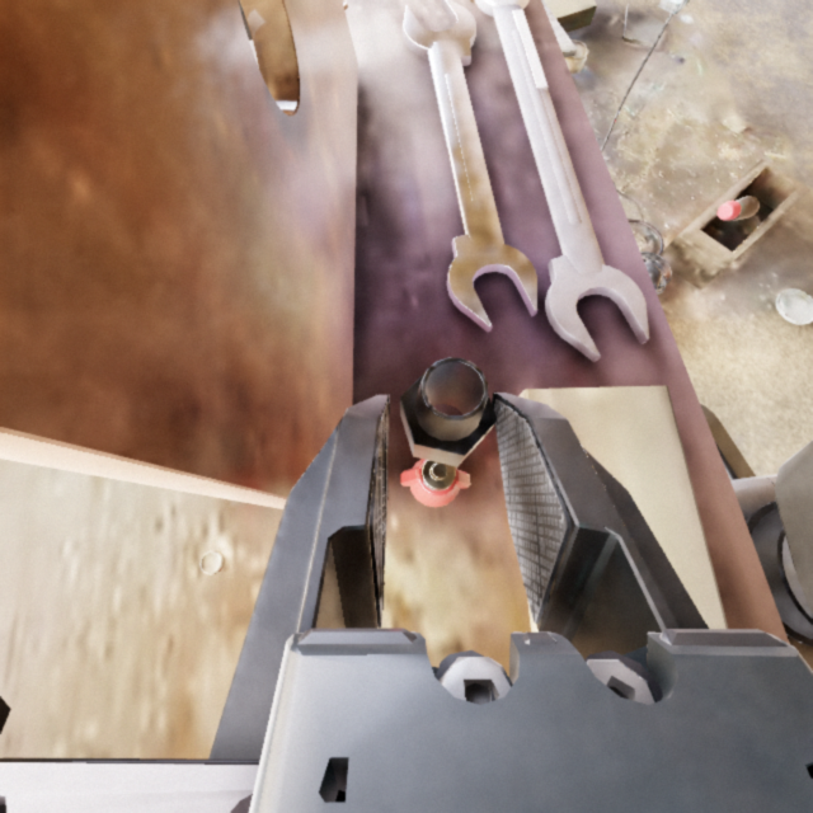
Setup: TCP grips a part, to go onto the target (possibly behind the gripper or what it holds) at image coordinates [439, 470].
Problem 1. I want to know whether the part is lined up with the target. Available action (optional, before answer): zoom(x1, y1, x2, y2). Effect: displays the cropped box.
zoom(370, 360, 530, 520)
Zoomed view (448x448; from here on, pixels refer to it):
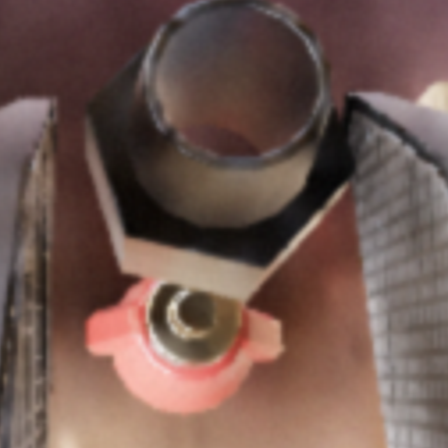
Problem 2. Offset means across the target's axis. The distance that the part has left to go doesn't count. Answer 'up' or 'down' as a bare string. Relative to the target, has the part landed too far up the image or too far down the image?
up
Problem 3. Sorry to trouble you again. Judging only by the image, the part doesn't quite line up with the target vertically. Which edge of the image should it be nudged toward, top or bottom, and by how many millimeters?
Bottom, 10 mm
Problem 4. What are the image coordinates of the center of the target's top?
[195, 310]
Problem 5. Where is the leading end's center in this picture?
[205, 184]
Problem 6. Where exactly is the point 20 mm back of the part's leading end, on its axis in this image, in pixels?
[225, 120]
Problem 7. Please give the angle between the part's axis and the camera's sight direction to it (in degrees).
17
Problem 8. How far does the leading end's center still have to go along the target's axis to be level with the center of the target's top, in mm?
Unclear when looking along the axis: roughly 8 to 22 mm. A look from the side would help.
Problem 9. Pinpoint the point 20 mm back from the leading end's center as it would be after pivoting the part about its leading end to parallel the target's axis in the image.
[226, 120]
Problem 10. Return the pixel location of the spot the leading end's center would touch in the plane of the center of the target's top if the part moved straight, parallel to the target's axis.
[194, 219]
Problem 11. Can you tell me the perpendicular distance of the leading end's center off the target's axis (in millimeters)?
10
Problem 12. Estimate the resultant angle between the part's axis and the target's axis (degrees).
0
